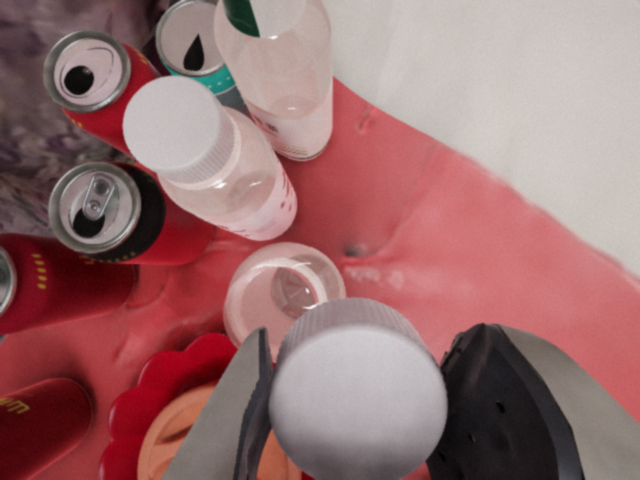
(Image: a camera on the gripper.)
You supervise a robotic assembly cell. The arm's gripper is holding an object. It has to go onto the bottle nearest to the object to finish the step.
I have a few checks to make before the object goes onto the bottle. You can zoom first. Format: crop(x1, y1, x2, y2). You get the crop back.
crop(160, 130, 510, 480)
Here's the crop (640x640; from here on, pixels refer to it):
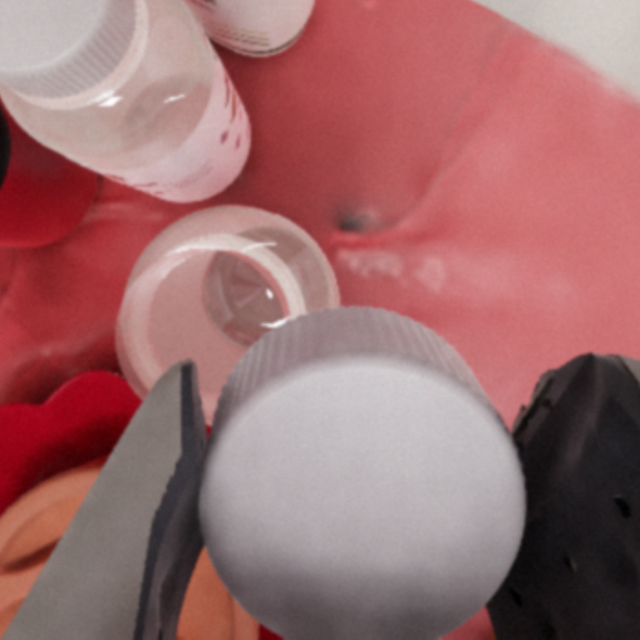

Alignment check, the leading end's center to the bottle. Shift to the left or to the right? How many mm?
29.4 mm left

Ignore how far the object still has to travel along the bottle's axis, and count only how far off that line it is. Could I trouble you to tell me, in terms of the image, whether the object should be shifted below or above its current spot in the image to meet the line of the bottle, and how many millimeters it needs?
Above, 11.4 mm

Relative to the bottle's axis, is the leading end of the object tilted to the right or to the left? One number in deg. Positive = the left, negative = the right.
1

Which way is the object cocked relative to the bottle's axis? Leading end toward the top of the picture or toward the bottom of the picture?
up

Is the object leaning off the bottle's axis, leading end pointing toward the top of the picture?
yes

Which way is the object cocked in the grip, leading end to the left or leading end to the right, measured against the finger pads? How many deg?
0 degrees
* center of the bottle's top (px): (214, 325)
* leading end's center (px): (350, 437)
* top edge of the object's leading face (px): (351, 304)
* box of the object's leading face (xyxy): [213, 305, 487, 562]
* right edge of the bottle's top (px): (302, 325)
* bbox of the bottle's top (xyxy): [127, 238, 301, 415]
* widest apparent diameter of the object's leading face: 276 px
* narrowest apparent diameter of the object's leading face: 257 px
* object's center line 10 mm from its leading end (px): (356, 477)
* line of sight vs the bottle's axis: 12 degrees
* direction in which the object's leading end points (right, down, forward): [0.01, -0.13, 0.99]
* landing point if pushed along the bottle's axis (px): (338, 375)
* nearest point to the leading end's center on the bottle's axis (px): (162, 360)
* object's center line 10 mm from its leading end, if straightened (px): (354, 460)
